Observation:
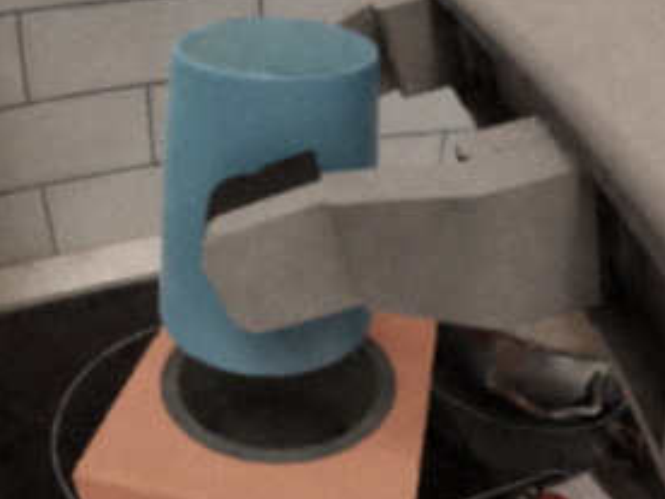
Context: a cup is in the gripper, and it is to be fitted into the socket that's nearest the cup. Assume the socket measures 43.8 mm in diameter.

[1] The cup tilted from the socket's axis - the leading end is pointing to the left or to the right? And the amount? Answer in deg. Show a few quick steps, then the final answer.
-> Leading end at (266, 300)
50 mm back along its center line: (275, 55)
If it were straight, that would be at (269, 48)
The difference has a component of 6.0 px to the right
At about 6.35 px/mm, that's 6.0 / 6.35 = 0.9 mm
Its top leans asin(0.9 / 50) = 1° that way, so its leading end points to the left
So: left, 1°
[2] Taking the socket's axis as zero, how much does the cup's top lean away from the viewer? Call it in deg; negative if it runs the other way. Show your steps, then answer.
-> If it were straight, the cup would be seen about 55° from end-on
It's seen about 51° from end-on
Its top leans 55 - 51 = 4° toward the viewer, so its leading end points away from the viewer
So: -4
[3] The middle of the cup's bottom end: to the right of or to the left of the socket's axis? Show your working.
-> Leading end at (266, 300), socket at (278, 375)
Gap along the axis ≈ 19.8 mm
Pushed straight in, it lands at (266, 376)
Its miss has a component of 11.4 px to the left
Scale that way ≈ 4.62 px/mm
Offset = 11.4 / 4.62 = 2.5 mm
So: left
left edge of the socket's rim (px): (177, 374)
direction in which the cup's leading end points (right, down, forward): [-0.06, 0.68, 0.73]
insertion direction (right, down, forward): [-0.04, 0.74, 0.67]
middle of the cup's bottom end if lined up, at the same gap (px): (279, 299)
